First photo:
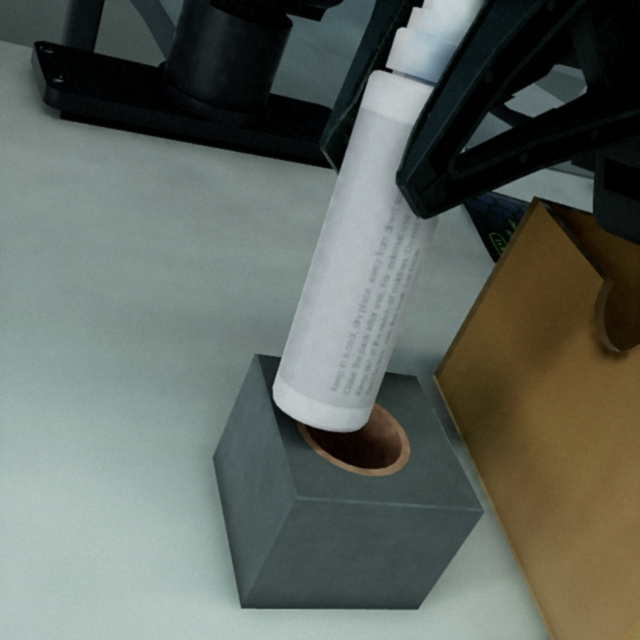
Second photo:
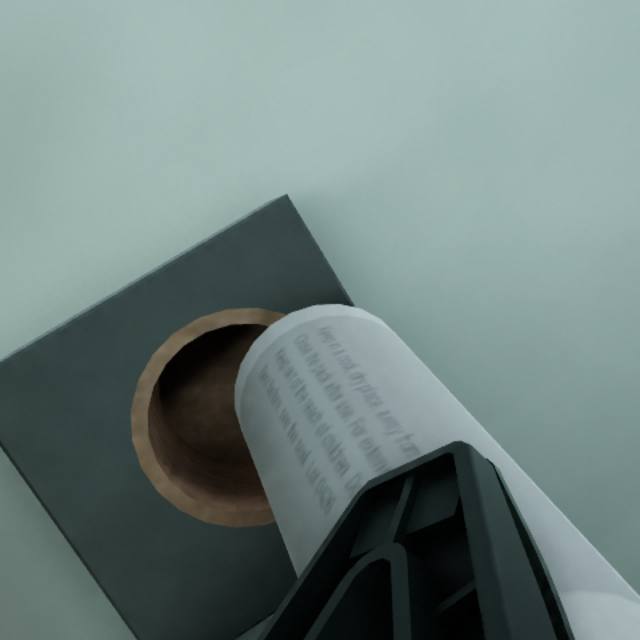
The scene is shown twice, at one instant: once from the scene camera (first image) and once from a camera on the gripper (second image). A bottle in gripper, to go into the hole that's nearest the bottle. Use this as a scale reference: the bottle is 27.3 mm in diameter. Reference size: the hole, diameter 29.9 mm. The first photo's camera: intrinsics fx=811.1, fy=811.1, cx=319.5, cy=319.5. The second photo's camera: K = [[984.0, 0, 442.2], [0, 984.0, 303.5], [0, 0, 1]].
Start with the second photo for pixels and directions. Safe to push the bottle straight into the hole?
No. Tilt the bottle's tail end 7° to the left and 13° toward the top of the picture, pivoting on its leading end. Shift the bottle 11.2 mm to the left and 5.9 mm toward the bottom of the picture. Then guide it straight in.
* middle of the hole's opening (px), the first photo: (353, 429)
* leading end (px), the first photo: (318, 410)
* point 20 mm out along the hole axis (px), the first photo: (380, 376)
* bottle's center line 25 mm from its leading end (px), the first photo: (345, 327)
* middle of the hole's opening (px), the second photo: (246, 418)
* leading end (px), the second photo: (321, 384)
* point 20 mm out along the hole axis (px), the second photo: (252, 446)
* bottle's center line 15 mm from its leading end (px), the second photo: (345, 422)
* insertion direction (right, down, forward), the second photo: [-0.23, -0.08, 0.97]
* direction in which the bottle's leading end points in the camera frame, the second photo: [-0.34, -0.29, 0.90]
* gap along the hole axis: 5.2 mm
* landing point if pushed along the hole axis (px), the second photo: (317, 379)
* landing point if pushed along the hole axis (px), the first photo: (311, 423)
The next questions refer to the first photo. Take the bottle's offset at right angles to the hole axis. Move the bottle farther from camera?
Yes
